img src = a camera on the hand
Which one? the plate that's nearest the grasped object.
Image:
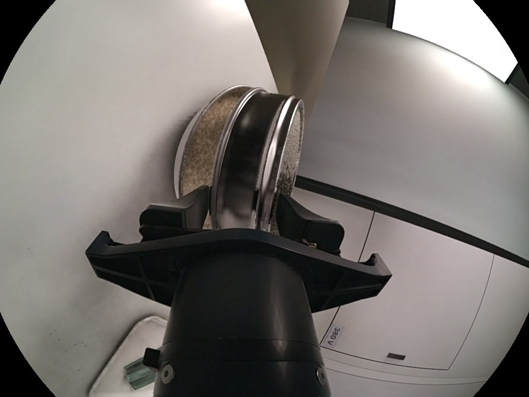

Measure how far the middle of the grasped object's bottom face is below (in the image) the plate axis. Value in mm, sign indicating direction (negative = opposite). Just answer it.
+4.4
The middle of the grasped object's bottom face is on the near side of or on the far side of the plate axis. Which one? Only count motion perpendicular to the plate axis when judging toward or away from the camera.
near side
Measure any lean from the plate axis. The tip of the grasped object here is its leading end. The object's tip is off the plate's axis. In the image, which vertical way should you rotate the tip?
Up
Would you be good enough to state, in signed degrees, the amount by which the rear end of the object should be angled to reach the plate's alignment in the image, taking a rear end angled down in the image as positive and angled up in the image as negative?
+5°
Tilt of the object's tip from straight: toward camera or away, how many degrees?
Toward, 9°
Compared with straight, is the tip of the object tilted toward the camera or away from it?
The tip is tilted 9° toward the camera.
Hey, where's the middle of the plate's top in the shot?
[241, 167]
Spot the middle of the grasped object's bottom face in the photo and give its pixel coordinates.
[250, 173]
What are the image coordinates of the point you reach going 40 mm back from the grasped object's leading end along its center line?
[281, 180]
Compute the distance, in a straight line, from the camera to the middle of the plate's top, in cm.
26.6 cm
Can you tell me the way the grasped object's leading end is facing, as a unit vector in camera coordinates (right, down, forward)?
[-0.96, -0.22, 0.20]
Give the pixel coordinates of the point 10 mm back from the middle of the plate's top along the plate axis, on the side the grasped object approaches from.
[247, 169]
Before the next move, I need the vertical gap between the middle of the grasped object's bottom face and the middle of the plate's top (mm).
21.0 mm
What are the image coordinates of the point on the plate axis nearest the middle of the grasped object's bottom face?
[255, 171]
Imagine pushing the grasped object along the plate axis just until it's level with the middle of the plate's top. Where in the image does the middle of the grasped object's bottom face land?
[236, 169]
